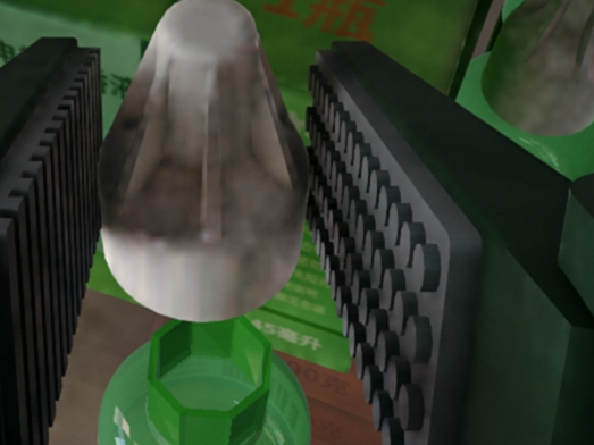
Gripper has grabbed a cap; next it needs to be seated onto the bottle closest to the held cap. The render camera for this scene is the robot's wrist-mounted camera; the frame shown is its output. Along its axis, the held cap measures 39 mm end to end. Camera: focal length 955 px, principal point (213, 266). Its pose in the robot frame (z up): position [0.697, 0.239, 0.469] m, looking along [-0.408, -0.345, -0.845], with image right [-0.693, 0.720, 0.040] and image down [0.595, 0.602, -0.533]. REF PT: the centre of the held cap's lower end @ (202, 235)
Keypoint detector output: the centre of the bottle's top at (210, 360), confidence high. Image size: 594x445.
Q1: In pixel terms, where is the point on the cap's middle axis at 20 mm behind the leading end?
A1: (204, 142)

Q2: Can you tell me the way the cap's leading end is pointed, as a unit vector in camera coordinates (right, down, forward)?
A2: [-0.03, 0.52, 0.85]

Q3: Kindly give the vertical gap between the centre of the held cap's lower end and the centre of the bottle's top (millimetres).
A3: 33.5 mm

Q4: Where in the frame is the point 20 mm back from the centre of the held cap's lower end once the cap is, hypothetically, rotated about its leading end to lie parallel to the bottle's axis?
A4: (207, 140)

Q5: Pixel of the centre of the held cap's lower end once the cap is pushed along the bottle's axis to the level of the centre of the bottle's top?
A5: (196, 348)

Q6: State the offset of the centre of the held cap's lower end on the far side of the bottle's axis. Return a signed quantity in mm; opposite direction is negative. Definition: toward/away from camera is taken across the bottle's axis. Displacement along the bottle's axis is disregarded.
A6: 2.1

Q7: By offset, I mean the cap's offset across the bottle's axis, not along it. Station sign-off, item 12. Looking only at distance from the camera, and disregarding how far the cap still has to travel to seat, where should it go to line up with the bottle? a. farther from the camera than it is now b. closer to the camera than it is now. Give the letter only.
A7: b

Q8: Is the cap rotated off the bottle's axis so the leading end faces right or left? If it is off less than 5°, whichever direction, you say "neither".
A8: neither

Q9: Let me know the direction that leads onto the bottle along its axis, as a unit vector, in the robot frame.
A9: [0.00, 0.00, -1.00]

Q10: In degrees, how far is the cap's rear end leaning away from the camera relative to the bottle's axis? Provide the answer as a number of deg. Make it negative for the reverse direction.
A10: -1

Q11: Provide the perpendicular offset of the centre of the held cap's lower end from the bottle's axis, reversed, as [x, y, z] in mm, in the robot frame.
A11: [0.0, 3.3, 0.0]

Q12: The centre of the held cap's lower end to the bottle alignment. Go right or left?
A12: right

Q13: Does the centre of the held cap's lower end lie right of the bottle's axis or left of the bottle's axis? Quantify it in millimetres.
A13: left, 2.5 mm
